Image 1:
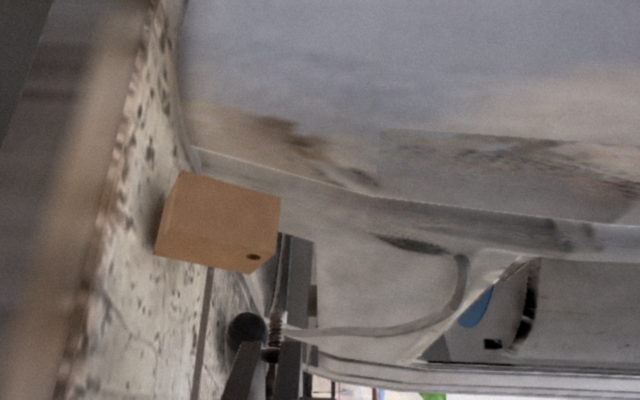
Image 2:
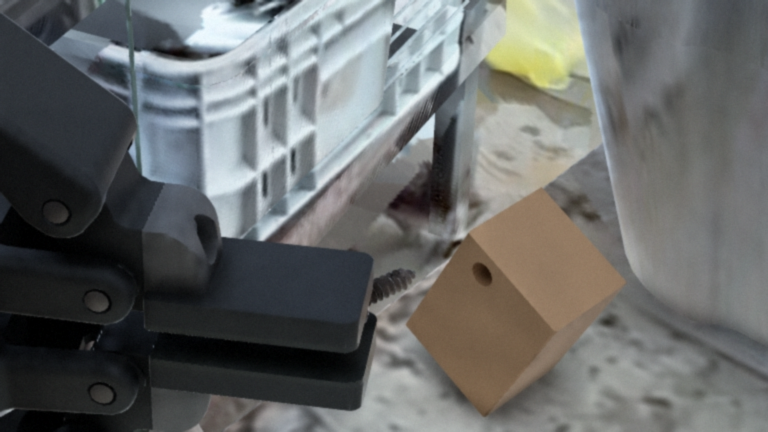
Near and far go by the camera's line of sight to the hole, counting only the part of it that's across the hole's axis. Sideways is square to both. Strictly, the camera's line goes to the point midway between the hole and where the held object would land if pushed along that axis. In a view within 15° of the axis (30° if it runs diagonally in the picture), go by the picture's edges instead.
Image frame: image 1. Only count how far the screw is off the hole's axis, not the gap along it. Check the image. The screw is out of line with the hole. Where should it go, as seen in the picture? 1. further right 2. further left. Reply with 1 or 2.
2

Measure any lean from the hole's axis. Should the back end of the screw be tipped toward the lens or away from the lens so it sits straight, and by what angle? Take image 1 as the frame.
Away from the lens, 8°

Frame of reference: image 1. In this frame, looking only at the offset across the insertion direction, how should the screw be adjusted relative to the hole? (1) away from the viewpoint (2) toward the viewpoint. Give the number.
1

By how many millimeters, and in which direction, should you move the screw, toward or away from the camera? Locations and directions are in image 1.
1.9 mm away from the camera
